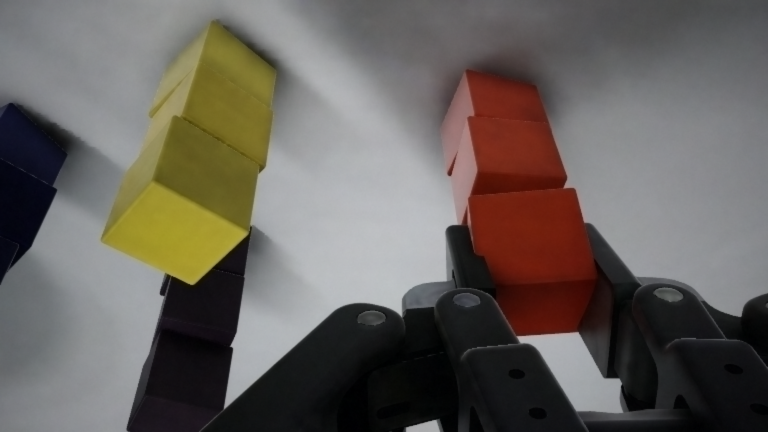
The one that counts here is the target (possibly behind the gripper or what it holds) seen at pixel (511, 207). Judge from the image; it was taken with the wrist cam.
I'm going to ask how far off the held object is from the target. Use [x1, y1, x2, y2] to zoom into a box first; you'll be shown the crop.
[370, 40, 710, 380]
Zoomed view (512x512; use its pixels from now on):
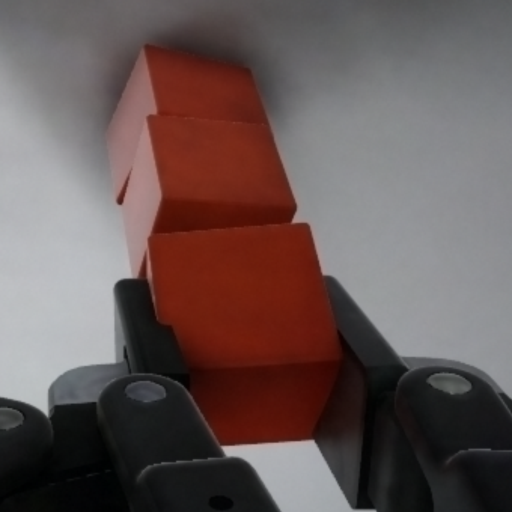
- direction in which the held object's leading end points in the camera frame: [-0.03, -0.80, 0.61]
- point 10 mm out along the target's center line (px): (222, 290)
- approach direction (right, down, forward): [-0.03, -0.70, 0.71]
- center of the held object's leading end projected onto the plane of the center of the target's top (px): (205, 203)
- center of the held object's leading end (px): (222, 274)
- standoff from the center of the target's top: 18.2 mm
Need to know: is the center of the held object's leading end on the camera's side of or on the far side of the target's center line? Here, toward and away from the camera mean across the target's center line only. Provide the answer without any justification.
camera's side
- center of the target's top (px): (213, 252)
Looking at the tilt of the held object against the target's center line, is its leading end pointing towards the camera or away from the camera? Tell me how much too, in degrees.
towards, 8 degrees
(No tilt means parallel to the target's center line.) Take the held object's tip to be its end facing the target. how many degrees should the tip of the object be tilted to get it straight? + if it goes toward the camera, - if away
-8°
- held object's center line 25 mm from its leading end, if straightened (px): (251, 391)
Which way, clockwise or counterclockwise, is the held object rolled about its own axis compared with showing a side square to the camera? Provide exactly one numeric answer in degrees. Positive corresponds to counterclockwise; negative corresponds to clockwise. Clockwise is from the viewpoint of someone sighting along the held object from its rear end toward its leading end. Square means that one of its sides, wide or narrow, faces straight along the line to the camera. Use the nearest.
-9
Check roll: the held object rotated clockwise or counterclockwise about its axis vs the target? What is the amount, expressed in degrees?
counterclockwise, 14 degrees
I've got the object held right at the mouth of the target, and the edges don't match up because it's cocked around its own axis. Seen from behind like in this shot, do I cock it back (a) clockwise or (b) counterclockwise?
a
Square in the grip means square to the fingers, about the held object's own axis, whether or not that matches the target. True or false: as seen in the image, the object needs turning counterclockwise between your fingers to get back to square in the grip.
False
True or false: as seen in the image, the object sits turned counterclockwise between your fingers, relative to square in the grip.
True
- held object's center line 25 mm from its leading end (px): (246, 405)
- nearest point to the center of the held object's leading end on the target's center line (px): (230, 323)
